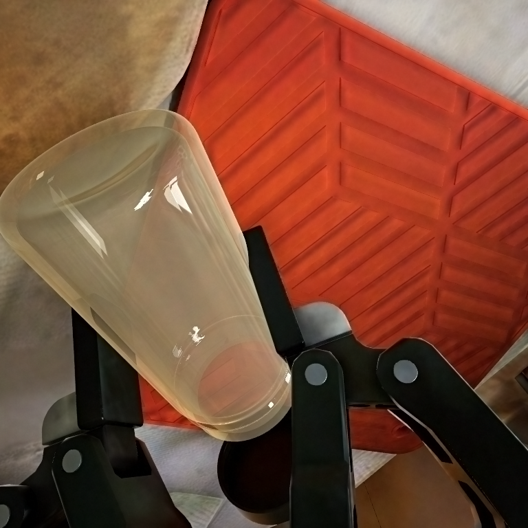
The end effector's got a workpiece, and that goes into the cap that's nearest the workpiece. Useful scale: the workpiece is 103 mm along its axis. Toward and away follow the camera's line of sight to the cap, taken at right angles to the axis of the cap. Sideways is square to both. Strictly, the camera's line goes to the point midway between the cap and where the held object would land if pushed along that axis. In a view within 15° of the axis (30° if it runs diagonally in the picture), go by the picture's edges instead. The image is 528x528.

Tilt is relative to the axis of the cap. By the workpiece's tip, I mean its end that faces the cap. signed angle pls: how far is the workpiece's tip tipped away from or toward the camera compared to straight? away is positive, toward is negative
+9°
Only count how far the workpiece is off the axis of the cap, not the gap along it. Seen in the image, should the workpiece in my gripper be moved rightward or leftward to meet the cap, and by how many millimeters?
Leftward, 6.2 mm
